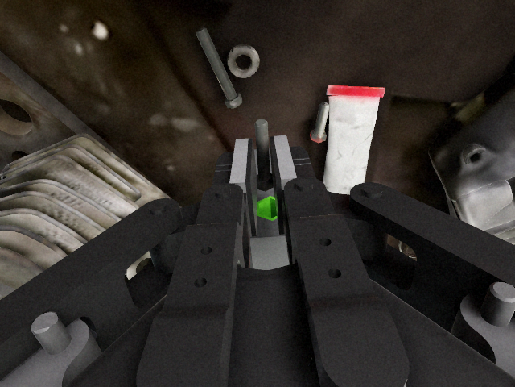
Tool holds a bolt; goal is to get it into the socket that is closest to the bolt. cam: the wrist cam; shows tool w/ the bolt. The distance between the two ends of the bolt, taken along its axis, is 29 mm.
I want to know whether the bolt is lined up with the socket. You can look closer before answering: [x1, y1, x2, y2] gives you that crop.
[190, 100, 370, 280]
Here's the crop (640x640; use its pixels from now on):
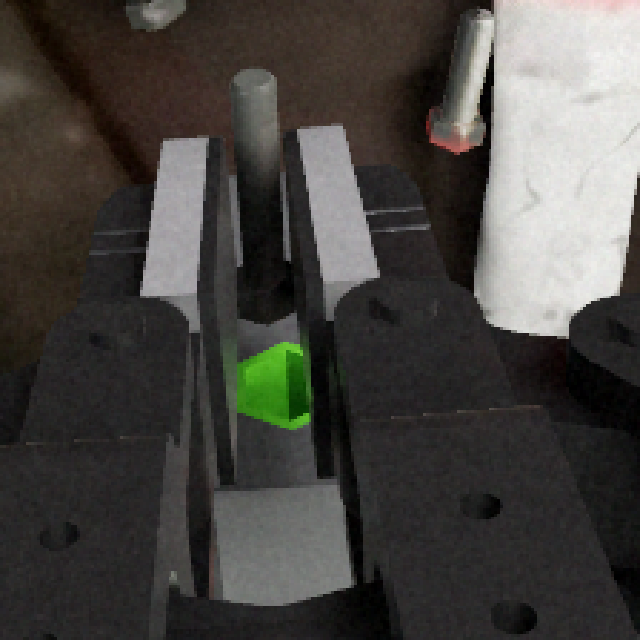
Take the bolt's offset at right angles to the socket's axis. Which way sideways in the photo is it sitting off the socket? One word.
left
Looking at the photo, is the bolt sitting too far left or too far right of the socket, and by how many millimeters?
Too far left, 2.3 mm
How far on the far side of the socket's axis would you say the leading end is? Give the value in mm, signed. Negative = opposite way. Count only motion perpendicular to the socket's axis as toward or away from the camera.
-4.0
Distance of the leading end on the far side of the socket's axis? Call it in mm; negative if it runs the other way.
-4.0
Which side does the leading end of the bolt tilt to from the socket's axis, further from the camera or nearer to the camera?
Nearer
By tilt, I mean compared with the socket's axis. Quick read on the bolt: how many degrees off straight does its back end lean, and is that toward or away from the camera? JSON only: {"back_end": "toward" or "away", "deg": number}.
{"back_end": "away", "deg": 6.1}
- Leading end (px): (266, 305)
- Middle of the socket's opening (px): (288, 384)
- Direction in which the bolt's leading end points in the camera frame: [0.07, 0.79, 0.61]
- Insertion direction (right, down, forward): [0.05, 0.72, 0.69]
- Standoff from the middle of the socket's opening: 17.8 mm
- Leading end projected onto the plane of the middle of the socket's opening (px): (271, 406)
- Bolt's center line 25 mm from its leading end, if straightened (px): (257, 132)
